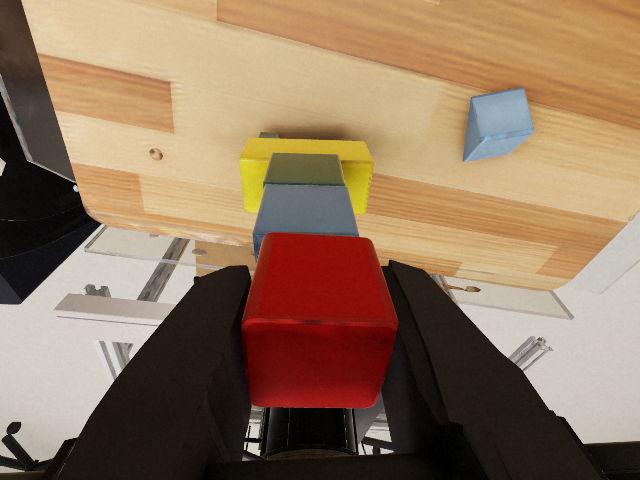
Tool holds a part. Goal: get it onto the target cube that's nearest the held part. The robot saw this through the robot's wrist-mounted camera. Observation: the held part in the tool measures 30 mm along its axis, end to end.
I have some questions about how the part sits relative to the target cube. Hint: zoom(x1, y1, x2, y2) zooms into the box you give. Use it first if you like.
zoom(180, 140, 430, 390)
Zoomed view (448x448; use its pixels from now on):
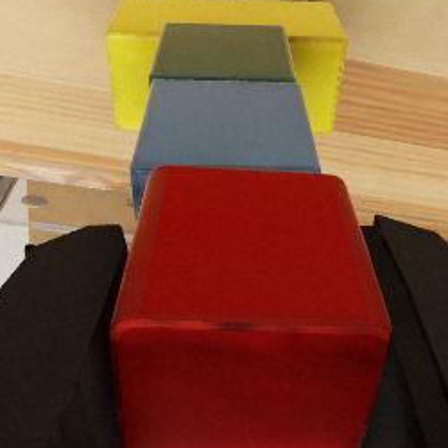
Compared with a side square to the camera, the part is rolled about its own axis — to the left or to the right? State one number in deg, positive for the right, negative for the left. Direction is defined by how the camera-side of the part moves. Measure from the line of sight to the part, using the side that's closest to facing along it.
6
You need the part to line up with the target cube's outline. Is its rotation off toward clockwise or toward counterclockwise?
It's off toward clockwise.
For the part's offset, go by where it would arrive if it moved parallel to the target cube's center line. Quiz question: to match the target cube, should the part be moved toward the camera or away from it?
Away from it
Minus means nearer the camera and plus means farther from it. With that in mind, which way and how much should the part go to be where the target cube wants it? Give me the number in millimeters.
+0.7 mm
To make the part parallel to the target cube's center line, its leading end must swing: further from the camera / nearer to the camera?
nearer
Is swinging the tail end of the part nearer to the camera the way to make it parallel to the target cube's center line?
no
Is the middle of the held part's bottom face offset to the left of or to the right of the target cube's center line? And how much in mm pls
2.8 mm right
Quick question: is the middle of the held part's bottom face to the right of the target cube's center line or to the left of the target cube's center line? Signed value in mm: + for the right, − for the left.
2.8
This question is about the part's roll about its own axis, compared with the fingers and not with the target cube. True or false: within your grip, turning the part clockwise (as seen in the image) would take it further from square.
True
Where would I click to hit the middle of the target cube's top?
[225, 240]
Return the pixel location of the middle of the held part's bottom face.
[242, 244]
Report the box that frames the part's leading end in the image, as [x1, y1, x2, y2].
[147, 161, 349, 311]
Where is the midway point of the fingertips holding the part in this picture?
[242, 287]
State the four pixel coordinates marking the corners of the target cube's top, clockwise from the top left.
[126, 167], [324, 170], [304, 299], [142, 299]
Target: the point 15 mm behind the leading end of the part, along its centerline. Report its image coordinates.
[244, 314]
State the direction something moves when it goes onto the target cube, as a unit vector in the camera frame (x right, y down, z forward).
[-0.03, -0.60, 0.80]
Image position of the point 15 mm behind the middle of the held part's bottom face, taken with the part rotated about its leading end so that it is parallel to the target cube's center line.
[244, 320]
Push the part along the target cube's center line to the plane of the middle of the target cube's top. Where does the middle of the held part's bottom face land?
[242, 237]
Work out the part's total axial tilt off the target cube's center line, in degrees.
4
